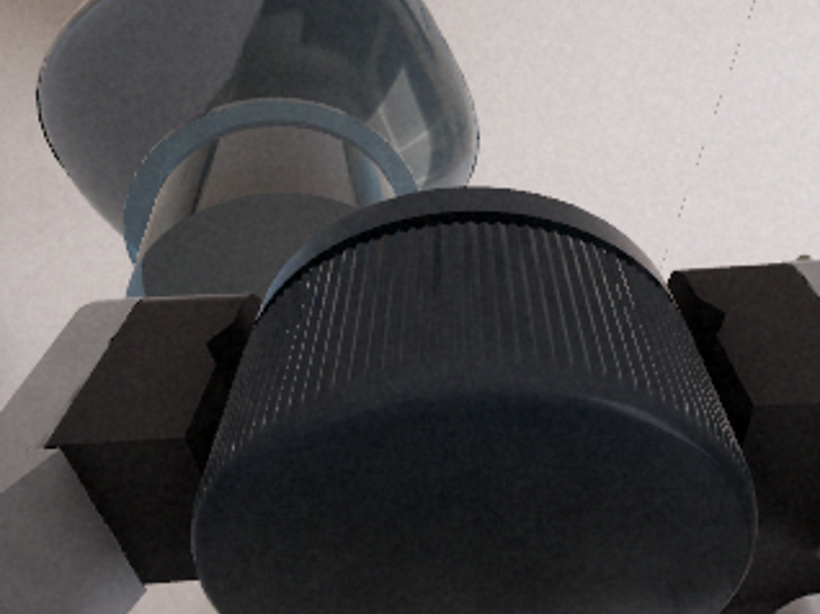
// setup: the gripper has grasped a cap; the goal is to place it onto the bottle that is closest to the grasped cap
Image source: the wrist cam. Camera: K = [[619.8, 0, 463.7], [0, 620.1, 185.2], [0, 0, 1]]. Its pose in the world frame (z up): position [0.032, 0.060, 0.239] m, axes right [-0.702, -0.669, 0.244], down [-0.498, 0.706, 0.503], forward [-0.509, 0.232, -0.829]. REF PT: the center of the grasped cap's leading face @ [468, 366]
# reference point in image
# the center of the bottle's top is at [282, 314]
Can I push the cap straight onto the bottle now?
No. Swing the cap's tail end 12° right, pivoting on its leading end. Shift the cap 17.7 mm left and 4.8 mm away from the camera. Then guide it straight on.
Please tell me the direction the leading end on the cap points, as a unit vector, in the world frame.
[-0.17, -0.14, -0.98]
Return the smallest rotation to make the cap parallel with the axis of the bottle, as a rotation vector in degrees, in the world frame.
[8, -10, 0]
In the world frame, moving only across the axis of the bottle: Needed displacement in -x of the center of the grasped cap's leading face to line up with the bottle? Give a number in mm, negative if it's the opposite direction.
-9.0
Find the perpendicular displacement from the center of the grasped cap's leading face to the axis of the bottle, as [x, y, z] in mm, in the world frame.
[9.0, 16.0, 0.0]
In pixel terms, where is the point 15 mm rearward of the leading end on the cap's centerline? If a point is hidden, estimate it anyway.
[475, 523]
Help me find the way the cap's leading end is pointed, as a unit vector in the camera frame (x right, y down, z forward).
[-0.03, -0.51, 0.86]
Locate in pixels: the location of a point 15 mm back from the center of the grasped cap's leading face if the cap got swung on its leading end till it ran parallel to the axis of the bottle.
[519, 519]
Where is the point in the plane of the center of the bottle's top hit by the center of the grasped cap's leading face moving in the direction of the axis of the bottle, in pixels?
[430, 254]
